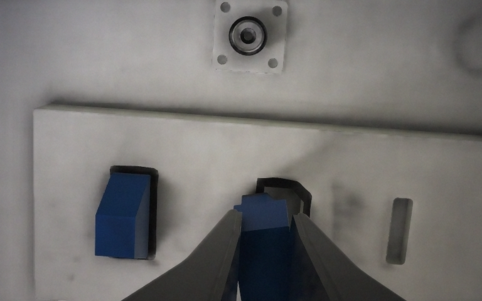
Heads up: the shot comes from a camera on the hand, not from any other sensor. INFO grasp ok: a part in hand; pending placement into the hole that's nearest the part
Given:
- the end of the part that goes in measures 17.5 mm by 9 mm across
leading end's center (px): (265, 226)
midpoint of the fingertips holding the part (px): (262, 225)
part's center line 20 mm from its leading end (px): (266, 265)
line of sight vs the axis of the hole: 19.5 degrees
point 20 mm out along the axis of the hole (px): (285, 255)
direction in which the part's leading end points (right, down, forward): [0.03, -0.27, 0.96]
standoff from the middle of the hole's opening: 2 mm
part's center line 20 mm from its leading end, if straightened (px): (266, 259)
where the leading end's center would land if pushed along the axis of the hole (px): (265, 223)
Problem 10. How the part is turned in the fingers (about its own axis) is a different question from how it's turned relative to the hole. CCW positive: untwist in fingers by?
-11.4°
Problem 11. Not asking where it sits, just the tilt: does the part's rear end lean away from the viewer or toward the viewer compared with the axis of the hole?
away
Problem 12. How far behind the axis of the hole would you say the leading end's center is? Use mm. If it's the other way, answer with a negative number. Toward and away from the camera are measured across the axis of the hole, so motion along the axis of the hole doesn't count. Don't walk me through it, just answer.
0
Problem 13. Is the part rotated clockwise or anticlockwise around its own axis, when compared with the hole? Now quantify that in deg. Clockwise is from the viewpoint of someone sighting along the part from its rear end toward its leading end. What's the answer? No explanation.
anticlockwise, 12.0 degrees
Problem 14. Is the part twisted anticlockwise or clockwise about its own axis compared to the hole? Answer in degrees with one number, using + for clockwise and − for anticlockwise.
-12.0
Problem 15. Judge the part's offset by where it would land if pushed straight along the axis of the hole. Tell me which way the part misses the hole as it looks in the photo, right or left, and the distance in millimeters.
Left, 4 millimeters
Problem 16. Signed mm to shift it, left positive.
-4 mm
